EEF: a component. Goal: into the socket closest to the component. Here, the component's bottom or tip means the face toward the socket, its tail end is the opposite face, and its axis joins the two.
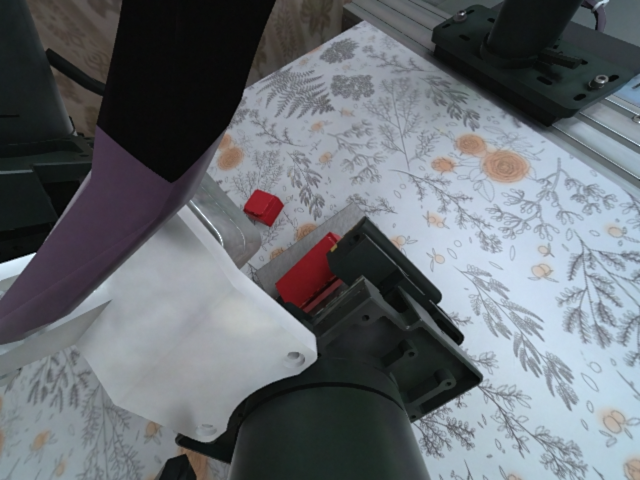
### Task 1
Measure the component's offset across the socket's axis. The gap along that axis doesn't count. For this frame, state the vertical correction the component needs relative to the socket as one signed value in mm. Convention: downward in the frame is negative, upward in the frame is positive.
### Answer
+2 mm
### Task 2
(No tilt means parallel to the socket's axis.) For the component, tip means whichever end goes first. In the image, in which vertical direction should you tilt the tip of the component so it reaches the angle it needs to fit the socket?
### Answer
Down
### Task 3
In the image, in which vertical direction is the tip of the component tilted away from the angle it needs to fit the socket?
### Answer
Up
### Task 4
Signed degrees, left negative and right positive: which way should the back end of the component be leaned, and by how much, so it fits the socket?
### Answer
+14.2°
